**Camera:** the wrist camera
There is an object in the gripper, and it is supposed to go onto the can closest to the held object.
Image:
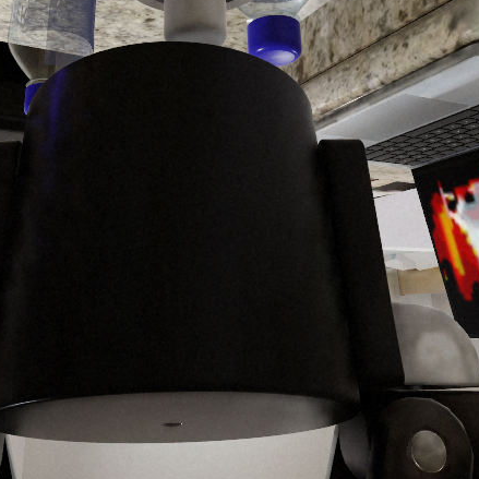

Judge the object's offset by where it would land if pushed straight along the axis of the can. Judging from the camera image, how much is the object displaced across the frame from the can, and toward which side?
4.5 mm toward the left

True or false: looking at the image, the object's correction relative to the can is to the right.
True

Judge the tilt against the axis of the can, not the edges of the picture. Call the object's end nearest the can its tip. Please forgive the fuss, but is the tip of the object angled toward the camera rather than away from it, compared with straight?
No

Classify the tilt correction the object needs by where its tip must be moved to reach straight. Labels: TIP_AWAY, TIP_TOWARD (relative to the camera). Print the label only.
TIP_TOWARD

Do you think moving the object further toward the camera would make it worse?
No

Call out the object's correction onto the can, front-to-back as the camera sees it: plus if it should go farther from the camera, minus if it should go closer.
-3.2 mm

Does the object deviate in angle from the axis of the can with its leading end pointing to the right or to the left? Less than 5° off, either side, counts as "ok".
ok
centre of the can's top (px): (195, 42)
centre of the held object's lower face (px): (171, 130)
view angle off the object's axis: 58°
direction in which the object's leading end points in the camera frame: [-0.03, -0.81, 0.59]
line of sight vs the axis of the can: 64°
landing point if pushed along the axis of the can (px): (171, 49)
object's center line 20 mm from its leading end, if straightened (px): (170, 242)
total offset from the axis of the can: 5.5 mm
